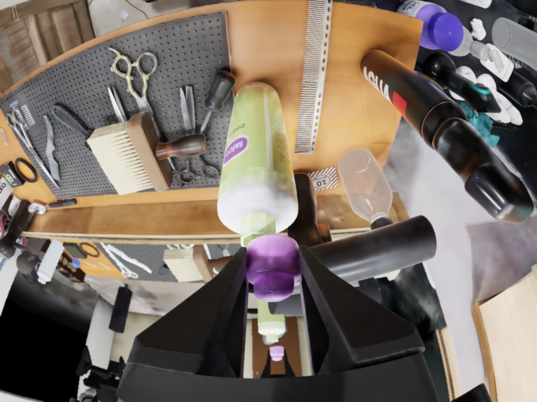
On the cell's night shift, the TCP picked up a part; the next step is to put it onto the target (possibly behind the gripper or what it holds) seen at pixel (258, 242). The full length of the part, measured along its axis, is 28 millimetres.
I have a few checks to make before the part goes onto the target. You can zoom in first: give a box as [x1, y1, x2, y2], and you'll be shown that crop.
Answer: [180, 180, 350, 350]
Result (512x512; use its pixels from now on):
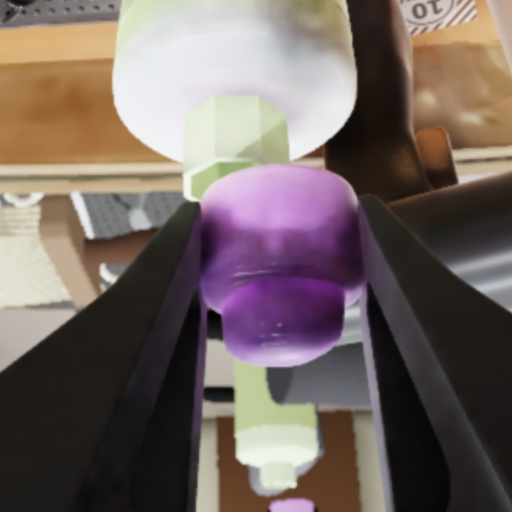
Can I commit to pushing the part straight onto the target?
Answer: Not yet. Move the part 7.5 mm to the left and 11.5 mm further from the camera. Then push it straight on.
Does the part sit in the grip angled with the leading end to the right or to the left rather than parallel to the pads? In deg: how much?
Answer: left, 1°
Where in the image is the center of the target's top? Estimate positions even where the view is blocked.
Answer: [236, 187]
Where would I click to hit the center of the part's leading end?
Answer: [278, 202]
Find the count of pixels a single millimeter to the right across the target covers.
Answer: 5.1
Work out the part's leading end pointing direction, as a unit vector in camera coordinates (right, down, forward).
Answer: [-0.04, -0.76, 0.65]
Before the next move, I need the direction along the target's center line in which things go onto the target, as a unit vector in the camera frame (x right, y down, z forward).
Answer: [-0.04, -0.75, 0.66]
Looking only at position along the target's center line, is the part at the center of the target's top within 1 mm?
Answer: no
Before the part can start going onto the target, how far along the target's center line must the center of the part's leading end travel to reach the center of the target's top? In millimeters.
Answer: 10.5 mm
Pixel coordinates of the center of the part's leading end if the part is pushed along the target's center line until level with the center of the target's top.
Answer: [275, 153]
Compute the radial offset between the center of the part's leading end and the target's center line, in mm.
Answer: 13.8 mm
